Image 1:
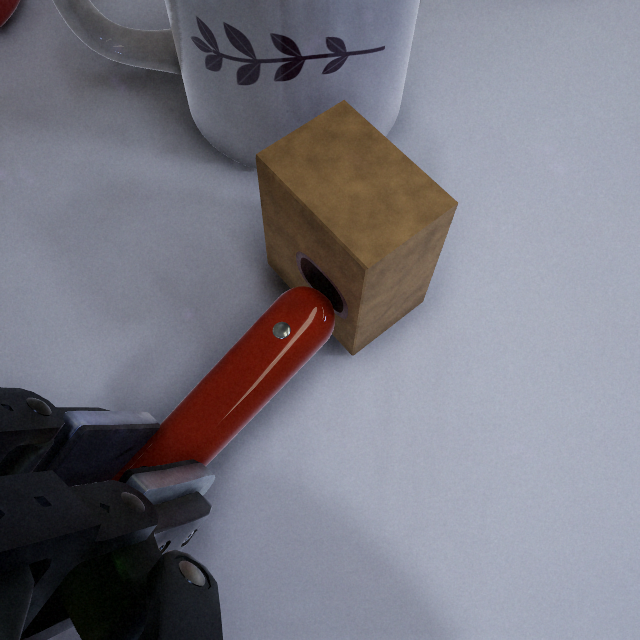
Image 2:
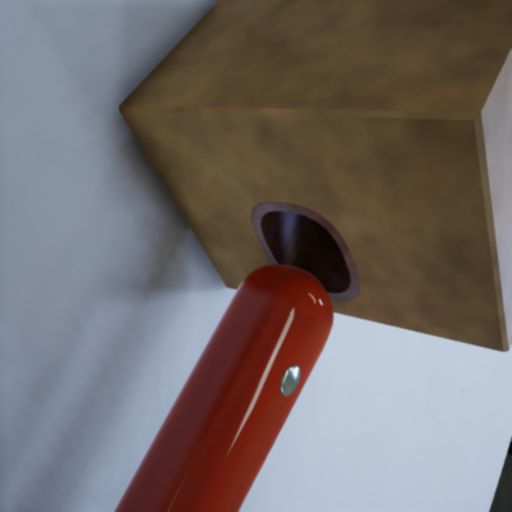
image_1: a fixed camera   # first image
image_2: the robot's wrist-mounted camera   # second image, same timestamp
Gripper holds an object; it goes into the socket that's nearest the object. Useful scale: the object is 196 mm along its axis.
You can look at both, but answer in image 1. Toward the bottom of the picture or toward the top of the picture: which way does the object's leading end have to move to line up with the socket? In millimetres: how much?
Up, 3.1 mm
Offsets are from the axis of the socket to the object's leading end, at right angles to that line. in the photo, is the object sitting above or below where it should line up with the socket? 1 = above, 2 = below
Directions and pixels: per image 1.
2
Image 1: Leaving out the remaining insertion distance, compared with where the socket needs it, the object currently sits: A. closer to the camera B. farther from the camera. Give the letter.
A
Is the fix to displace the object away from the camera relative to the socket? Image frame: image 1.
Yes
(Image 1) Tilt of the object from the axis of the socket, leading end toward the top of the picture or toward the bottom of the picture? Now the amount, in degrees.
Up, 10°
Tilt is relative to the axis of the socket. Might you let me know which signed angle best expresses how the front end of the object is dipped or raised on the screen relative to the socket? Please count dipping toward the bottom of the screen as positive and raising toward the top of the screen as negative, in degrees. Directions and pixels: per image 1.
-10°
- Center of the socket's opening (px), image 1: (321, 285)
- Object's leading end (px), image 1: (324, 296)
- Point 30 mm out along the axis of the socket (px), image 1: (235, 347)
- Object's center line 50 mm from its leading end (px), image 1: (197, 430)
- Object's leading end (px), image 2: (305, 274)
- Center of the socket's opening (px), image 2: (305, 254)
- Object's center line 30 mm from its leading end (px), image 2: (211, 446)
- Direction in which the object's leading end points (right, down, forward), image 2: [0.48, -0.82, 0.32]
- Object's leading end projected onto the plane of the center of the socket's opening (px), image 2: (310, 267)
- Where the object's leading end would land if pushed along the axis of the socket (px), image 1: (328, 293)
